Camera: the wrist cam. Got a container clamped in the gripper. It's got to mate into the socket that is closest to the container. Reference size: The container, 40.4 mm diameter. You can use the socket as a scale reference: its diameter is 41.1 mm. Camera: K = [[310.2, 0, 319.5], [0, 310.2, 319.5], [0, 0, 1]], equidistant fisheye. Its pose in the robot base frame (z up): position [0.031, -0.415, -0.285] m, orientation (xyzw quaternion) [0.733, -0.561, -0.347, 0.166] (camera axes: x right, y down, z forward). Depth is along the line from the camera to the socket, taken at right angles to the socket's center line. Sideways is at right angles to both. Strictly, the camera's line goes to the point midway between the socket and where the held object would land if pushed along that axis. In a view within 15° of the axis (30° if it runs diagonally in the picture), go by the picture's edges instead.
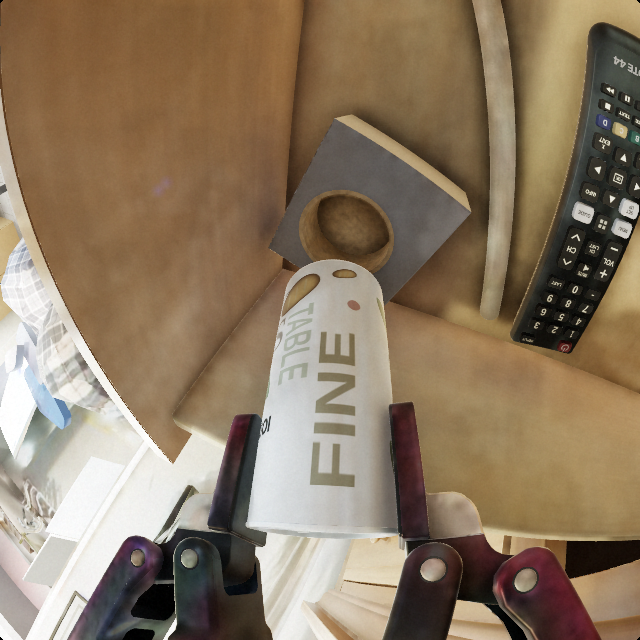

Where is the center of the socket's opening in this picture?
(344, 236)
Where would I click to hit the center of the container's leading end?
(333, 295)
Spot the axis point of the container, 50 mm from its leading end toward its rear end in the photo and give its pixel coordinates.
(329, 403)
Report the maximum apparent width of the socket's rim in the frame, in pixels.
89 px
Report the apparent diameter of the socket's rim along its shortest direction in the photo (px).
77 px
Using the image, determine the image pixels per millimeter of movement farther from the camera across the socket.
1.9
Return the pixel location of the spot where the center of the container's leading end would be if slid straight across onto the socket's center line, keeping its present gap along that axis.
(328, 263)
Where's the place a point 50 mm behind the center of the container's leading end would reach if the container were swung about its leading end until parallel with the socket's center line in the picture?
(286, 389)
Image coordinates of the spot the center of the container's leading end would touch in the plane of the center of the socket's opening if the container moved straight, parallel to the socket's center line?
(348, 265)
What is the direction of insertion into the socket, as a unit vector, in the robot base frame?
[0.00, 0.00, -1.00]
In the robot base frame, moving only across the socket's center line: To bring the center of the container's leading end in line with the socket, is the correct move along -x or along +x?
+x
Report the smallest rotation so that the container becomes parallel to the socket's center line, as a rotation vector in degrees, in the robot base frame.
[-16, 3, 0]
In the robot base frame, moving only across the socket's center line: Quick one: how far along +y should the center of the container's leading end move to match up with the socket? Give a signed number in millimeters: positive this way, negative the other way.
+4.8
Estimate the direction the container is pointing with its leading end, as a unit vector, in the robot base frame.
[0.06, 0.28, -0.96]
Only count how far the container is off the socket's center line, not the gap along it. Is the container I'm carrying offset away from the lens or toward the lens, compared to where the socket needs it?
It's offset away from the lens.
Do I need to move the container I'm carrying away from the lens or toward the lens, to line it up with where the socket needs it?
I need to move it toward the lens.
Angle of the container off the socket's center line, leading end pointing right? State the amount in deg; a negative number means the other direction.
-16
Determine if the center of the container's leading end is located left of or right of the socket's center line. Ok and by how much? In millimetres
right, 8.3 mm
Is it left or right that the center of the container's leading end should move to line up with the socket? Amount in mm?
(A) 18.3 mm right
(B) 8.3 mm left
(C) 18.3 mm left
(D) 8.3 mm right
B
